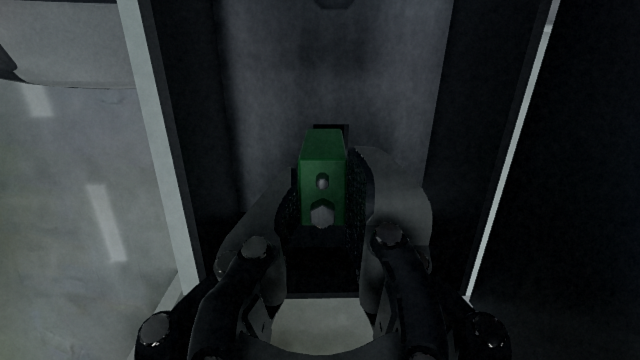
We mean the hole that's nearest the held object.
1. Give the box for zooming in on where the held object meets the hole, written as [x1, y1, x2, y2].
[260, 90, 430, 260]
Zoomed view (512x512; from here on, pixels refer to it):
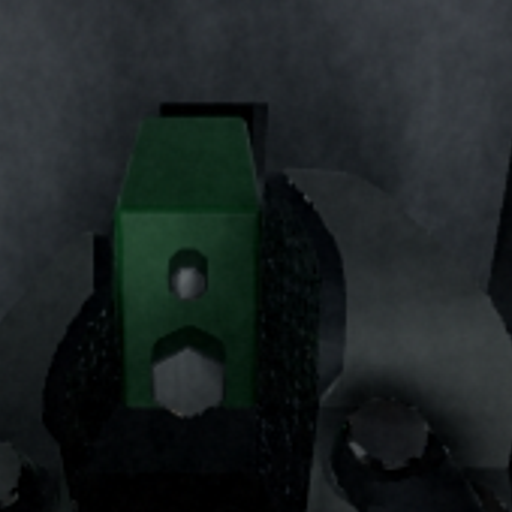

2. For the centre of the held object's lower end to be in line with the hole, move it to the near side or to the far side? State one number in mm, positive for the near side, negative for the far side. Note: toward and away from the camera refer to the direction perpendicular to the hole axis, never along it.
-3.3

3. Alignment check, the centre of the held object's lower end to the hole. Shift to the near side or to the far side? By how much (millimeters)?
3.3 mm to the far side

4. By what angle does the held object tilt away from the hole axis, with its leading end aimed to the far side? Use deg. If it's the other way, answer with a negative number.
2

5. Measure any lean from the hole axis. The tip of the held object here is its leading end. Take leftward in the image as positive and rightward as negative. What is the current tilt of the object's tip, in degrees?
-3°

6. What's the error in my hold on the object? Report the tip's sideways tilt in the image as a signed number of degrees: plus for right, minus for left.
3°

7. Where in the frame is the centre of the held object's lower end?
(193, 195)

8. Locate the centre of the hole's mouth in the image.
(212, 181)

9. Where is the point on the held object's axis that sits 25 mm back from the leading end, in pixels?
(191, 245)

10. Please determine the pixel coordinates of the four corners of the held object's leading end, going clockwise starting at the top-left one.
(139, 115), (246, 114), (243, 270), (143, 270)

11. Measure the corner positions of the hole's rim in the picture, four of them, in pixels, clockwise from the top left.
(159, 102), (268, 102), (261, 254), (159, 254)

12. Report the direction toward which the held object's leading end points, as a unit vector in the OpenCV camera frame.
[0.02, -0.40, 0.92]

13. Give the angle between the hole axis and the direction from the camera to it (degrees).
19

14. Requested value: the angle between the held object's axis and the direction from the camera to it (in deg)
18

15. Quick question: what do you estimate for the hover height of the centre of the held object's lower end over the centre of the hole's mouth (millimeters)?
15.3

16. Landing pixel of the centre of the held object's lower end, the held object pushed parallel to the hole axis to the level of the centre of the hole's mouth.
(189, 169)

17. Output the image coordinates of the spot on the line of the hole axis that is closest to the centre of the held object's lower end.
(217, 208)
